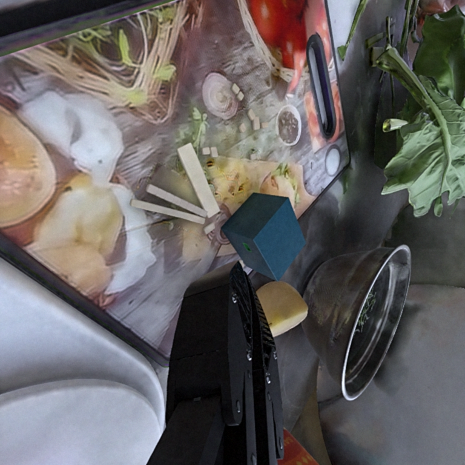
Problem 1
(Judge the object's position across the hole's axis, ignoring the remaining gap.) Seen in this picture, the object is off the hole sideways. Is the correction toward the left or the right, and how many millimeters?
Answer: Toward the left, 4 mm
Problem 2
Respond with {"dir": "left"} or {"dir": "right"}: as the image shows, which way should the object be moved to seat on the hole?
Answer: {"dir": "left"}
